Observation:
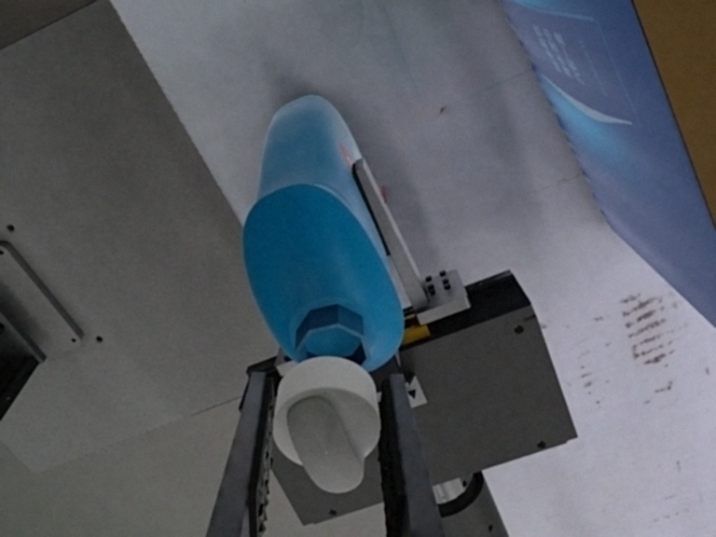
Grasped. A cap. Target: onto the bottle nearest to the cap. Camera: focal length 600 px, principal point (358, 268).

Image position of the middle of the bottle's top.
(333, 355)

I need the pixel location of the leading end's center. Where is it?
(327, 396)

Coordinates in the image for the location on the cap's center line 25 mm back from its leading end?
(326, 454)

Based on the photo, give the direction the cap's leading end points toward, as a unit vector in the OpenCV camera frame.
[-0.04, -0.48, 0.88]

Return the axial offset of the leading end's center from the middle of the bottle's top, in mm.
19.3 mm

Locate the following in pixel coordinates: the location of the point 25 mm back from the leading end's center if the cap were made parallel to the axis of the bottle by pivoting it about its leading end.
(327, 454)

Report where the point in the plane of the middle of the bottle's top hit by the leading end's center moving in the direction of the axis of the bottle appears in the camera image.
(326, 359)

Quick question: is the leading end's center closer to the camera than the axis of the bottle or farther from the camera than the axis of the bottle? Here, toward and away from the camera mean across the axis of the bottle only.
farther

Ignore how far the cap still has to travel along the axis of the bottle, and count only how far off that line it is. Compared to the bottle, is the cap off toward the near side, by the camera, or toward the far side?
Toward the far side, 1.7 mm.

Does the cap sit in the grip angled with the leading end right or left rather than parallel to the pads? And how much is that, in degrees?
0°
